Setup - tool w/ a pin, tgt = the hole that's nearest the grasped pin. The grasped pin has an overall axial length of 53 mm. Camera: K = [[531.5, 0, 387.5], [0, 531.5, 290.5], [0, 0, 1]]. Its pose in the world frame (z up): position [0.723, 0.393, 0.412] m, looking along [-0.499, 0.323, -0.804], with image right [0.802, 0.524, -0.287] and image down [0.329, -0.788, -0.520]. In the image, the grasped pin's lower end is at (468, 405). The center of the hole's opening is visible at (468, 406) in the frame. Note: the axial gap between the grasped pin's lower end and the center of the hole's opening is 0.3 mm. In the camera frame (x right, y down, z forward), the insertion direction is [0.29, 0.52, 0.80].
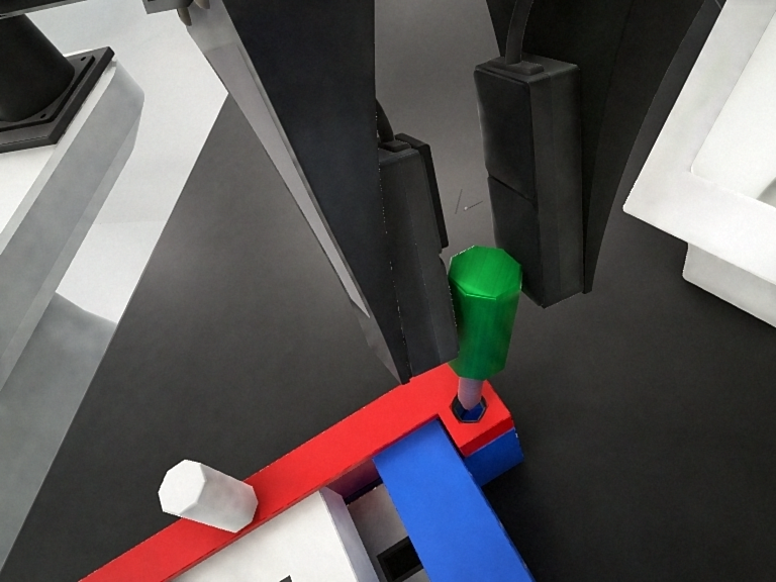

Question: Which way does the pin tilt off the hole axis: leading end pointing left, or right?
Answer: Left
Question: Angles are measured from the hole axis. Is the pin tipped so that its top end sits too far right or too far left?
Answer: right
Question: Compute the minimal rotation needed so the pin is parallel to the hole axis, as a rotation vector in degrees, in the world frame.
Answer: [14, -7, 0]
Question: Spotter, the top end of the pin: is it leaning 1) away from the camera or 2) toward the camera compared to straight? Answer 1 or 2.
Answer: 1
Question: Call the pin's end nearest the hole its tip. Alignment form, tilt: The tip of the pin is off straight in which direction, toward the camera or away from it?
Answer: The tip is off straight by 2.8° toward the camera.
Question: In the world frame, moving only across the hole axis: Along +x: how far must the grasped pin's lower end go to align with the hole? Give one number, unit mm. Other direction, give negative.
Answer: 0.1
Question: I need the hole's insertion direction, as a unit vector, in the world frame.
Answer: [0.00, 0.00, -1.00]
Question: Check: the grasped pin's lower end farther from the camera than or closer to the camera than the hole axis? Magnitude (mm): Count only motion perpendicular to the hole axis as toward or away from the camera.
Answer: Farther, 0.2 mm
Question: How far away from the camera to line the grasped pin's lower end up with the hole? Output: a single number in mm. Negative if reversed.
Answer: -0.2
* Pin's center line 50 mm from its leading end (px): (484, 280)
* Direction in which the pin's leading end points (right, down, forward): [0.05, 0.65, 0.76]
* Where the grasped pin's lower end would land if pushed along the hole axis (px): (468, 405)
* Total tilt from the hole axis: 15.6°
